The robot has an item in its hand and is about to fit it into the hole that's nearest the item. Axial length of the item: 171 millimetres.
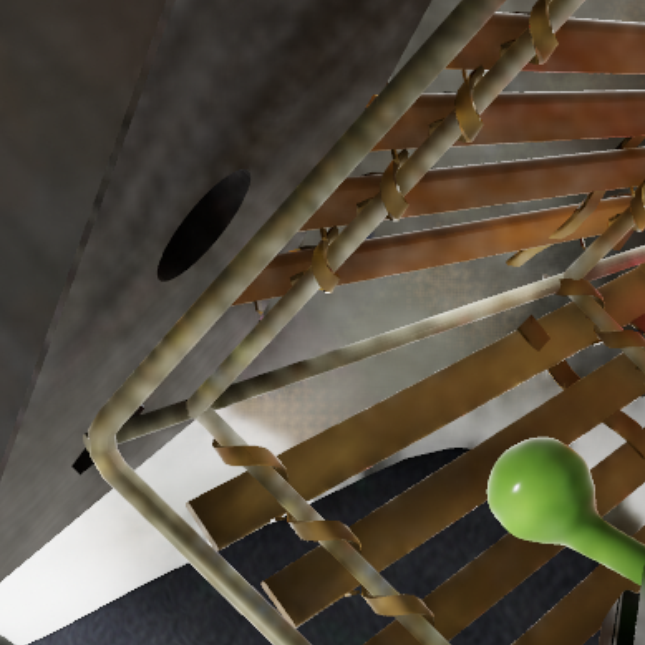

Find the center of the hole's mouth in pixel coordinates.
[204, 226]

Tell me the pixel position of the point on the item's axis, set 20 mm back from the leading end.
[603, 547]

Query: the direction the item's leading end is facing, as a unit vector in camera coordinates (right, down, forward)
[-0.73, -0.67, -0.09]

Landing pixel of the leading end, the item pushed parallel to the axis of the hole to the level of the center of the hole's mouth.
[211, 204]

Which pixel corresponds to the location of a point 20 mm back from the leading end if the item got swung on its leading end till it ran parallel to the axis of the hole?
[606, 545]

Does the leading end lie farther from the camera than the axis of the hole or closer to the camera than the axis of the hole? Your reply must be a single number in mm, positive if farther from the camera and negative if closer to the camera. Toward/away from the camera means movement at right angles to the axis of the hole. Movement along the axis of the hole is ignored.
-4.6

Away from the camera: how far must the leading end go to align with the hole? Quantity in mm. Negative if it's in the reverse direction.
4.6

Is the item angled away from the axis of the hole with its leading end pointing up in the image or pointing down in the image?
up

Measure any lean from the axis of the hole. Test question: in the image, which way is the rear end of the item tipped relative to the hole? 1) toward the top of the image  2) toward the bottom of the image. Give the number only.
2

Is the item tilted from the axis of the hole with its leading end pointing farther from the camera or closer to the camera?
closer

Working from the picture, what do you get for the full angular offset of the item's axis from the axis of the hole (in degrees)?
3.2°
